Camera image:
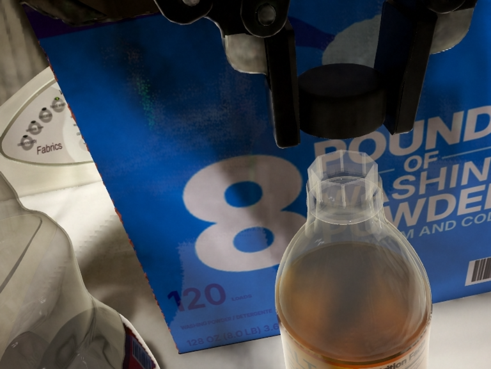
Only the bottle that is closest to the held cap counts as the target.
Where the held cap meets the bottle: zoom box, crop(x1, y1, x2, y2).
crop(240, 80, 410, 250)
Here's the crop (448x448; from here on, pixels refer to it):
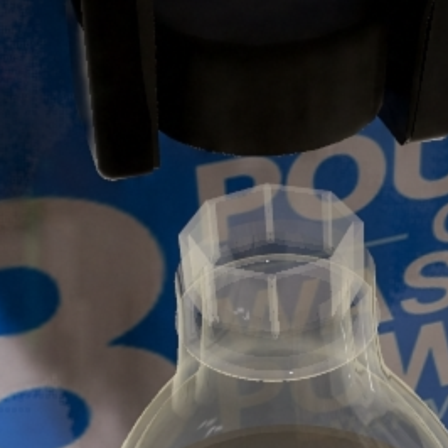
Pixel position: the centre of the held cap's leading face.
(259, 96)
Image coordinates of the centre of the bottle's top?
(268, 227)
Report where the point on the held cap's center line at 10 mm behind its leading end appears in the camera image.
(261, 22)
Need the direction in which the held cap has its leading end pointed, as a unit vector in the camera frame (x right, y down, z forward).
[0.11, 0.79, 0.60]
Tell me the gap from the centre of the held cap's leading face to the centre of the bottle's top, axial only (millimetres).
19.8 mm
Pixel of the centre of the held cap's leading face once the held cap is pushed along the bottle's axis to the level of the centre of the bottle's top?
(266, 227)
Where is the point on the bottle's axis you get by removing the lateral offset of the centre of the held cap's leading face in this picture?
(261, 97)
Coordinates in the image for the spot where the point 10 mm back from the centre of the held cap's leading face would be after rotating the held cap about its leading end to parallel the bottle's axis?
(255, 21)
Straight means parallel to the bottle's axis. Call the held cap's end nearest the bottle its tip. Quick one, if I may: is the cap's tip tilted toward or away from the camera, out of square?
Away
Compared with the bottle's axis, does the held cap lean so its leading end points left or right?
Left
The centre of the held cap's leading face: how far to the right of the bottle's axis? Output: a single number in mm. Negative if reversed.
-0.3
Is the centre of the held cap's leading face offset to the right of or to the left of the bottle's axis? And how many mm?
Left, 0.3 mm
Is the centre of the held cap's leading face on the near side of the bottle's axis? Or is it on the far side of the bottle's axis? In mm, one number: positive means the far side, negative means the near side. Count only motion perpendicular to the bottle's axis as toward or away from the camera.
0.2
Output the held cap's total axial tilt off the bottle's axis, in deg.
5 degrees
